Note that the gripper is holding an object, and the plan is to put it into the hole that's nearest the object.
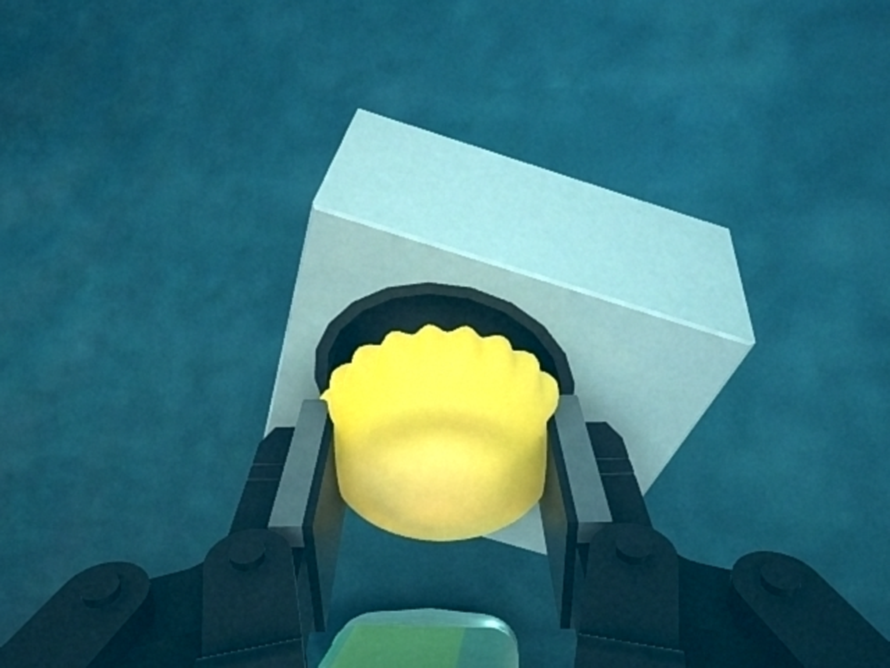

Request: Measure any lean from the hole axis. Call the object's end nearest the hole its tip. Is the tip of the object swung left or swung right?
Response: It's swung left.

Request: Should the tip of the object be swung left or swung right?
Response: It should be swung right.

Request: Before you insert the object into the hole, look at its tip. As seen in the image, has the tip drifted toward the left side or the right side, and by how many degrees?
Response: The left side, 7 degrees

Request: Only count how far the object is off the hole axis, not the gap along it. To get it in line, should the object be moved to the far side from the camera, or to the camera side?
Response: To the far side from the camera, 2.1 mm.

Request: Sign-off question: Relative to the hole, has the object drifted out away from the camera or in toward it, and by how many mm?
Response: In toward the camera, 2.1 mm

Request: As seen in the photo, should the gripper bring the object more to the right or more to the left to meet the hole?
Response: It should bring it more to the left.

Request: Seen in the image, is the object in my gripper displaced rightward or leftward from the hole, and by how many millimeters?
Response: Rightward, 0.6 mm
